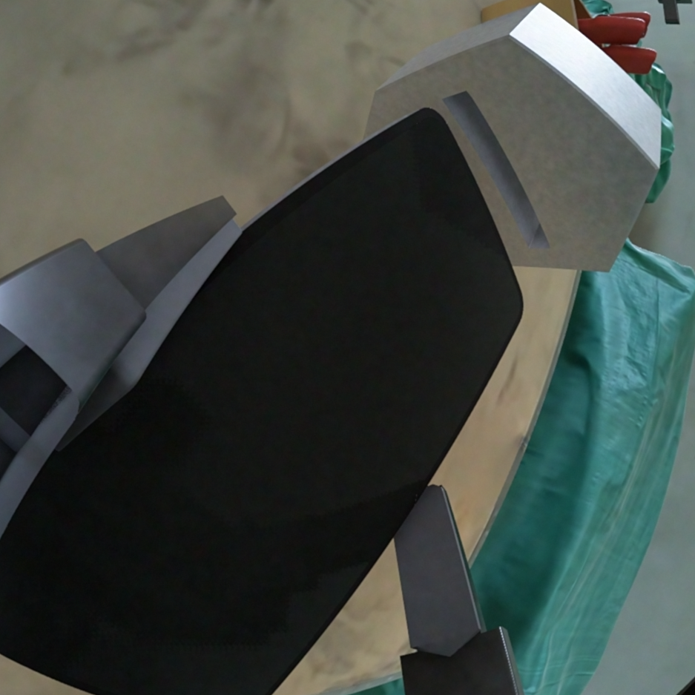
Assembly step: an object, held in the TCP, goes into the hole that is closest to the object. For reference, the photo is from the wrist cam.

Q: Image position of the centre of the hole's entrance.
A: (505, 178)
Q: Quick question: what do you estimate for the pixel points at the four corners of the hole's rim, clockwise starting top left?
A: (441, 99), (467, 90), (551, 248), (528, 248)
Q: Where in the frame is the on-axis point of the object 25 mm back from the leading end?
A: (445, 256)
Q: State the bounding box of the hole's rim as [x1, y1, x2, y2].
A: [441, 90, 551, 248]
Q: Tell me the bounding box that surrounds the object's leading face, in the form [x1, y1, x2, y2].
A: [415, 110, 524, 300]
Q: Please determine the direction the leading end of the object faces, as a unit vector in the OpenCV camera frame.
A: [0.57, -0.73, 0.38]
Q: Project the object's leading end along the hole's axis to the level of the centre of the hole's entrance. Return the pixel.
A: (511, 155)
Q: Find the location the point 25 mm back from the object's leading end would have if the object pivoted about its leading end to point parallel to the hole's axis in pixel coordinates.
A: (446, 271)
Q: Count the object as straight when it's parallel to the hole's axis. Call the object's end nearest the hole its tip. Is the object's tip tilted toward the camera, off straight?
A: No.
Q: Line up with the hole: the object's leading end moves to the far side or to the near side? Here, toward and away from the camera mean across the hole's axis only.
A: Far side
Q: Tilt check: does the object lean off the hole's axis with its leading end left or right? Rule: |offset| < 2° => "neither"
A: Right
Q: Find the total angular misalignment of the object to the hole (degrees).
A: 14
